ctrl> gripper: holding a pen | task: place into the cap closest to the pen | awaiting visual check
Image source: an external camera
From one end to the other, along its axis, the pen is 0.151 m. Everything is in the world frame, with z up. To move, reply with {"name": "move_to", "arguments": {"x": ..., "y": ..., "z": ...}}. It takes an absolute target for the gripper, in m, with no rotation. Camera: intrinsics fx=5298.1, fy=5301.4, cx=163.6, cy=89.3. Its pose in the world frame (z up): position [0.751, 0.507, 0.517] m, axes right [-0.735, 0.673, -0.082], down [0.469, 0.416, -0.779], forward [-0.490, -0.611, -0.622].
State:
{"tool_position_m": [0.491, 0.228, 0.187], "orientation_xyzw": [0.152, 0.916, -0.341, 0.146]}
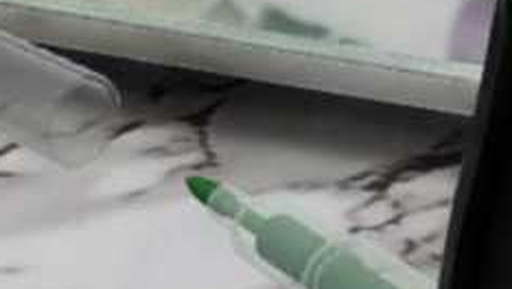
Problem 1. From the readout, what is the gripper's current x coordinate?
0.491
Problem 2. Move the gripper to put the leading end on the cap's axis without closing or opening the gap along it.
{"name": "move_to", "arguments": {"x": 0.491, "y": 0.228, "z": 0.187}}
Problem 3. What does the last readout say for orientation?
[0.152, 0.916, -0.341, 0.146]
